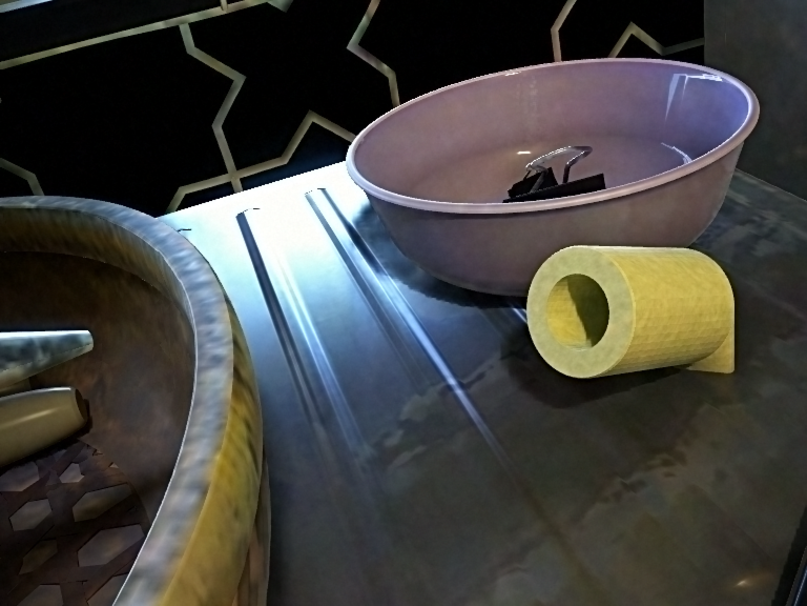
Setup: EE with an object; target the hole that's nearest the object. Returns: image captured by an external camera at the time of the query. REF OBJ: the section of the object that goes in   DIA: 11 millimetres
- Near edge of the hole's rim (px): (609, 310)
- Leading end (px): (88, 340)
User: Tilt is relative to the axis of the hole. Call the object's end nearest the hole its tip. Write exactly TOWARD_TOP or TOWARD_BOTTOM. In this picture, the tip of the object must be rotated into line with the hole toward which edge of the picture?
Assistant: TOWARD_BOTTOM
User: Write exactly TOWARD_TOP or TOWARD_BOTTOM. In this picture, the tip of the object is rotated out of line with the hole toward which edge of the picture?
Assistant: TOWARD_TOP
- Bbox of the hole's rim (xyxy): [546, 273, 609, 351]
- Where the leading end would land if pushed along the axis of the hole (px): (577, 310)
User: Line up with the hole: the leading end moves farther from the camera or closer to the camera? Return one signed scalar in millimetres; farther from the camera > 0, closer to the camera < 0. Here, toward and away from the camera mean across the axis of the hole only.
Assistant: 0.2
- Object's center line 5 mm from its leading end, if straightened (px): (46, 342)
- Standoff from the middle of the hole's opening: 99.9 mm
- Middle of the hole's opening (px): (576, 312)
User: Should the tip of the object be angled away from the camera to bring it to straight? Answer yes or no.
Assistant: no
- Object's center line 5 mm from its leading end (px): (49, 349)
